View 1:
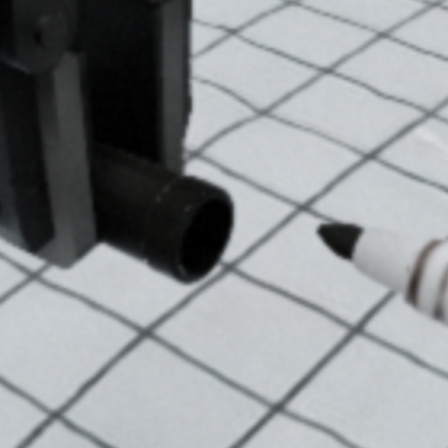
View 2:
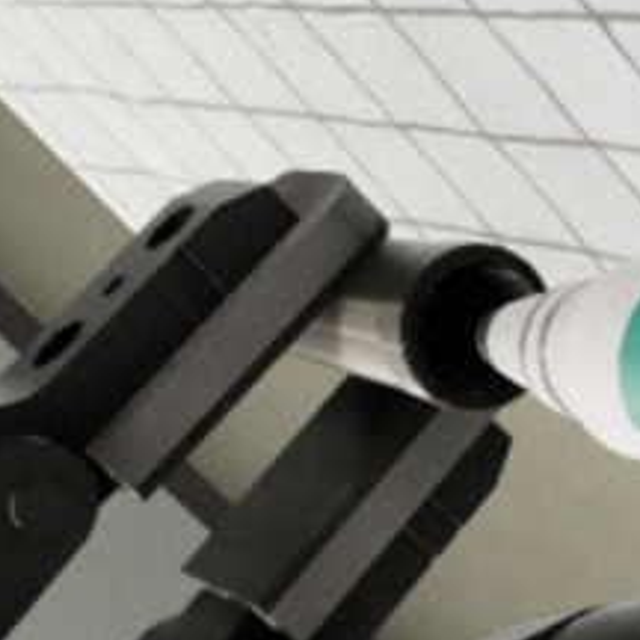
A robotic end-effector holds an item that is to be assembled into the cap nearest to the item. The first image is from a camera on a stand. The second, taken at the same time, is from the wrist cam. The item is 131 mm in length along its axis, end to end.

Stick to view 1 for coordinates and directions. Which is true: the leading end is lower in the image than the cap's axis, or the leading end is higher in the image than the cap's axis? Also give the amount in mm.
7.8 mm higher

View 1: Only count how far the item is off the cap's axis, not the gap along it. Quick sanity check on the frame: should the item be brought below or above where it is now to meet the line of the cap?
Below

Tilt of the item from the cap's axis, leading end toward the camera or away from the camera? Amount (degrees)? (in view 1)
2° toward

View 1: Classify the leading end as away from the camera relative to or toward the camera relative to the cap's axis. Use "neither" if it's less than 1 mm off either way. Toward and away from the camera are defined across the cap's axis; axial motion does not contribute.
Away

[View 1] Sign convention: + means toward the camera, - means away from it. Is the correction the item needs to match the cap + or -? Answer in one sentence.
The correction is +.
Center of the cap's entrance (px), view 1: (205, 237)
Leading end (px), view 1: (318, 229)
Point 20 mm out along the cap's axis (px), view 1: (311, 282)
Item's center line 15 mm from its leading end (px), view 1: (404, 264)
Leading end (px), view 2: (482, 334)
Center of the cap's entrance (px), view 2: (481, 328)
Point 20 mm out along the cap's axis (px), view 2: (577, 347)
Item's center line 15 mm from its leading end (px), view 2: (559, 345)
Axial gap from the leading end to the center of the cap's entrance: 16.9 mm
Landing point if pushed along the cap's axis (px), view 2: (405, 319)
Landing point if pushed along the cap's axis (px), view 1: (229, 192)
